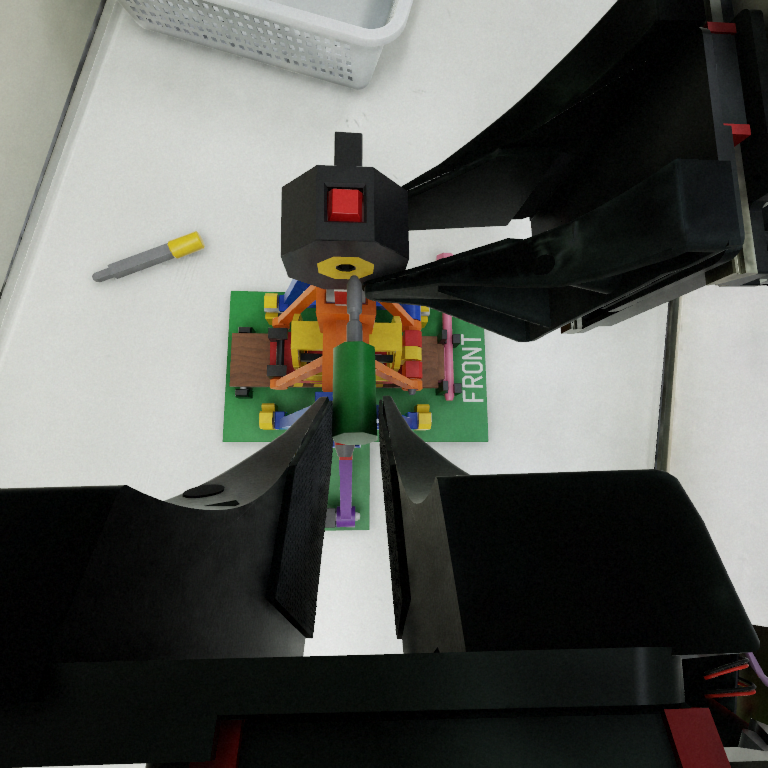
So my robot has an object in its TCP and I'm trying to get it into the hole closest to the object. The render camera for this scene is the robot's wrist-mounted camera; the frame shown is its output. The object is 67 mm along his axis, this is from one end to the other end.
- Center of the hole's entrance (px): (345,268)
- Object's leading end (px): (354,276)
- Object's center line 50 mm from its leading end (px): (354,392)
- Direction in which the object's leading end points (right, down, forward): [-0.03, -0.92, 0.40]
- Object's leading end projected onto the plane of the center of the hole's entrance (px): (354,269)
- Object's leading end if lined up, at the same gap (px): (346,275)
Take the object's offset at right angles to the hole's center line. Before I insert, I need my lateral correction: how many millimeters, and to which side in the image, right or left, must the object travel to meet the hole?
3.3 mm, left
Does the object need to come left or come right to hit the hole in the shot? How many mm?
Left, 3.3 mm
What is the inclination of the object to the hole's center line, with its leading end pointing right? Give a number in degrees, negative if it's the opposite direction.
1
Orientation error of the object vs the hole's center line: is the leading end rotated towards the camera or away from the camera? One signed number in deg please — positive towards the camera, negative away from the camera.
-16
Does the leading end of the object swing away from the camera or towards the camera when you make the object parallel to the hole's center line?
Towards
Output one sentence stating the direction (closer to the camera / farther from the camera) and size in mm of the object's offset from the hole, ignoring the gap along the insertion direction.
The object is 1.5 mm farther from the camera.
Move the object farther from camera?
No
